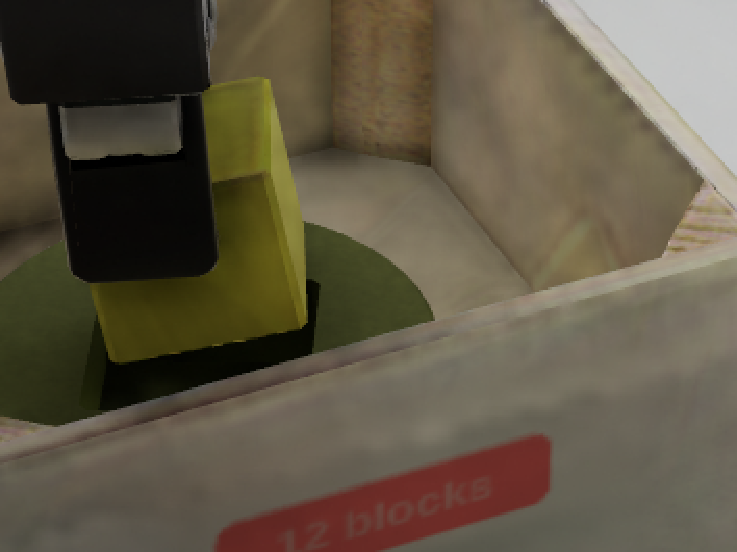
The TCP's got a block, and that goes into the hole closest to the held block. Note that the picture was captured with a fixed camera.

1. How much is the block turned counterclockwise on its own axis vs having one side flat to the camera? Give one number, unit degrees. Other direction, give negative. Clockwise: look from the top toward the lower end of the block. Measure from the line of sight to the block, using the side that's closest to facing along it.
-8
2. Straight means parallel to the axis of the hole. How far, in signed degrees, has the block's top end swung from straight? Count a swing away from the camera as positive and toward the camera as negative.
+4°
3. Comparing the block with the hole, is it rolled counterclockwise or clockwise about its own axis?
Counterclockwise
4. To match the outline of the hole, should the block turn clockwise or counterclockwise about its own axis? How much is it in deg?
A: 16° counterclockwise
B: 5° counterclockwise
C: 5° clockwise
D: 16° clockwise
C
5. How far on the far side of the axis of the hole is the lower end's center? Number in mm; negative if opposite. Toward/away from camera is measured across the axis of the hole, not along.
-1
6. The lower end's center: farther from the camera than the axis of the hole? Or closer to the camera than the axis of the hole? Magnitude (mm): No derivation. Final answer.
Closer, 1 mm
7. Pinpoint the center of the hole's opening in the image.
x=201, y=343
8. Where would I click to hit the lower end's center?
x=210, y=295
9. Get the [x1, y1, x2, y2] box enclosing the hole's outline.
[77, 274, 320, 415]
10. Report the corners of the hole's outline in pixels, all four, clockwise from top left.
x=103, y=274, x=320, y=279, x=305, y=415, x=77, y=410
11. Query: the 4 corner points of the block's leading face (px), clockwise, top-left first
x=115, y=260, x=304, y=224, x=308, y=331, x=111, y=368
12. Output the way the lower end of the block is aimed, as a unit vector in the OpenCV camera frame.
[0.17, 0.85, 0.50]
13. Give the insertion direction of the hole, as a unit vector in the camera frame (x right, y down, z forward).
[-0.03, 0.84, 0.54]
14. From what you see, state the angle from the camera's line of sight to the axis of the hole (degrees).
53°
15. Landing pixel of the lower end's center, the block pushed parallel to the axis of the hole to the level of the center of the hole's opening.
x=211, y=345
